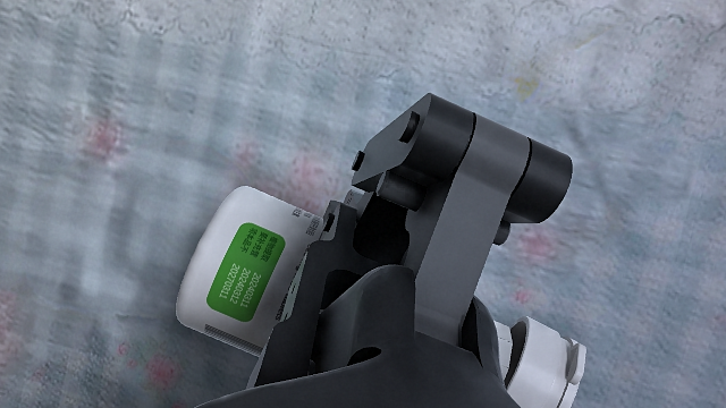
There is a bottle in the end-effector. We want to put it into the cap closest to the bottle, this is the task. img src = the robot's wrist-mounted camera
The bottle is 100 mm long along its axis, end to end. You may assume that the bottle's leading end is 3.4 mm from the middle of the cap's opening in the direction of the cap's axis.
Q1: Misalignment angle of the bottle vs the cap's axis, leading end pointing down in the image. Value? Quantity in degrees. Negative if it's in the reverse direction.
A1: -4
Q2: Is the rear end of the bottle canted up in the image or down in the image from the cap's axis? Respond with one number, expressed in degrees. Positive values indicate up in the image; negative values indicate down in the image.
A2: -4
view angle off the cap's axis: 76°
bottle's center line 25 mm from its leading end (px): [419, 340]
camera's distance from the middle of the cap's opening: 19.3 cm
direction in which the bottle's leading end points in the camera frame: [0.91, 0.40, 0.04]
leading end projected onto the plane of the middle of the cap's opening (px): [497, 374]
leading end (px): [487, 369]
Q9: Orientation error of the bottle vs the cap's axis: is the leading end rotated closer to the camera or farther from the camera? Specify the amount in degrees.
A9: 8° farther
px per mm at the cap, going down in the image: 3.1
